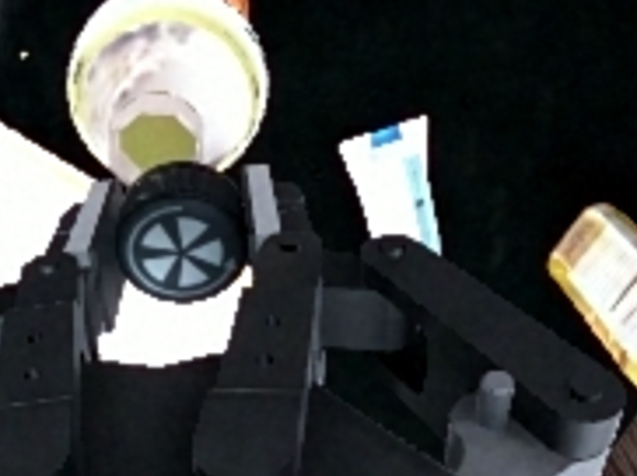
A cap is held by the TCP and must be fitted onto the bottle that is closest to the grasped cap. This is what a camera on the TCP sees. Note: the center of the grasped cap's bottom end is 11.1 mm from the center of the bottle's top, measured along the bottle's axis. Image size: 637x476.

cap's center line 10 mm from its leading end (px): (182, 239)
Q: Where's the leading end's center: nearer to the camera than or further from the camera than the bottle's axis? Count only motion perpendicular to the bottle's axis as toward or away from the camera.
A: further
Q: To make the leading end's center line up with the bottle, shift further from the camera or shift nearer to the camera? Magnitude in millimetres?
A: 12 mm nearer
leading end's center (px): (183, 217)
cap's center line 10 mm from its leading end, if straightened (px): (182, 237)
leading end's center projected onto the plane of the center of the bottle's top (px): (184, 197)
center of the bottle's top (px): (155, 153)
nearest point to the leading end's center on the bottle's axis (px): (152, 171)
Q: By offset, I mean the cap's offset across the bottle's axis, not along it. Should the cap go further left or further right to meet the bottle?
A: left
